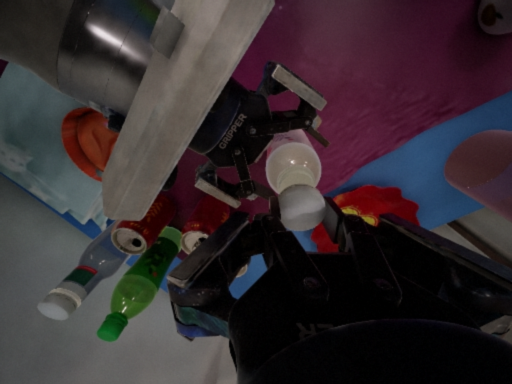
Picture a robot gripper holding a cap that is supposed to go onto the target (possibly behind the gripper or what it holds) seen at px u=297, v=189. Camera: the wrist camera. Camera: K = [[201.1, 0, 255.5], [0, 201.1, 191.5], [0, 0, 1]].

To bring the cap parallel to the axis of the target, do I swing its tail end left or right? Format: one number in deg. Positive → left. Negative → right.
0
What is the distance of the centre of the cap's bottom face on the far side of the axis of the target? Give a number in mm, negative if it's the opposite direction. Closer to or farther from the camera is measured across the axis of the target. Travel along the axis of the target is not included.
-3.2
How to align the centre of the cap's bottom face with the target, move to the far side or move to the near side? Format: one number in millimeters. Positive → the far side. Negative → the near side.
3.2
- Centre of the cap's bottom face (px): [299, 204]
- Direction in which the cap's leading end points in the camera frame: [0.06, -0.47, 0.88]
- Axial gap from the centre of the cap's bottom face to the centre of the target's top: 31.8 mm
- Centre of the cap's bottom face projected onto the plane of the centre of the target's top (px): [294, 187]
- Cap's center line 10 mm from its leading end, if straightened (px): [300, 211]
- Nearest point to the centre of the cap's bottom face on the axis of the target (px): [301, 207]
